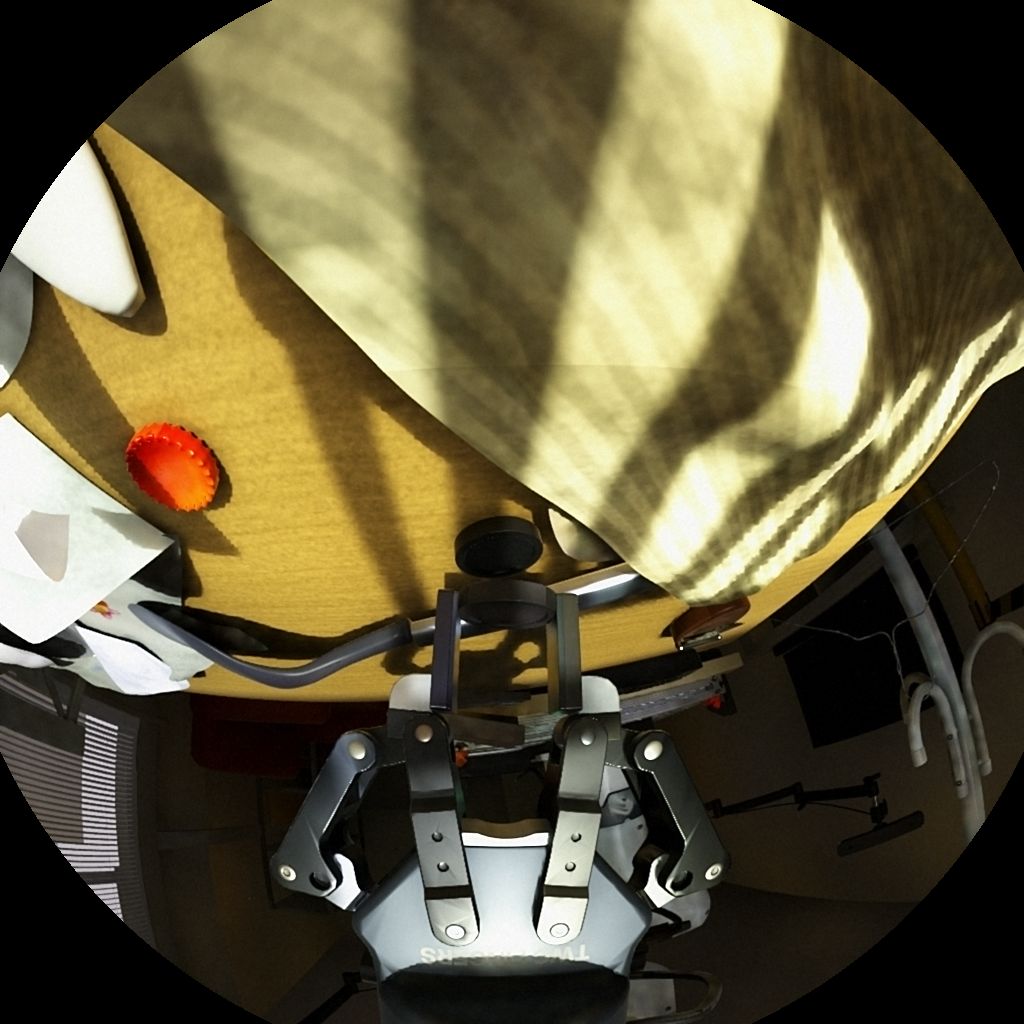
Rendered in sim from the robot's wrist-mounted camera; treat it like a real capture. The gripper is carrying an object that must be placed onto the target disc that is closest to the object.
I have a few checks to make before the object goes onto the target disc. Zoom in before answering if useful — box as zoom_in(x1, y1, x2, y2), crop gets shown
zoom_in(400, 460, 590, 650)
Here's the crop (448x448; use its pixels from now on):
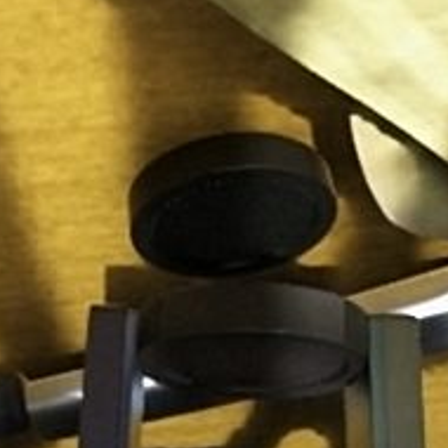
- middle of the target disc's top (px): [235, 228]
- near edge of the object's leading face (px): [243, 280]
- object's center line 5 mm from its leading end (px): [252, 359]
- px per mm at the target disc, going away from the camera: 3.4
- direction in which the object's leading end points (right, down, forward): [0.01, -0.85, 0.53]
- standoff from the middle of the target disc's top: 19.0 mm
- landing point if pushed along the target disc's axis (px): [233, 208]
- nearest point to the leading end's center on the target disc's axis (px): [254, 341]
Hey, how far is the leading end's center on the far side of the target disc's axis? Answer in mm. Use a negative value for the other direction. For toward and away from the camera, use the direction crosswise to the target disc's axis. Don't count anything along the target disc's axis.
-5.9
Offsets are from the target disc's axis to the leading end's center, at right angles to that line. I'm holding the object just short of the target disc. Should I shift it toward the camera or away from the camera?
I should shift it away from the camera.
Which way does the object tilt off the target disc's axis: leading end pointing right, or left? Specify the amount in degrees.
10° right
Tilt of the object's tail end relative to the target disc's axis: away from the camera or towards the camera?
away
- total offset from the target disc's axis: 5.9 mm
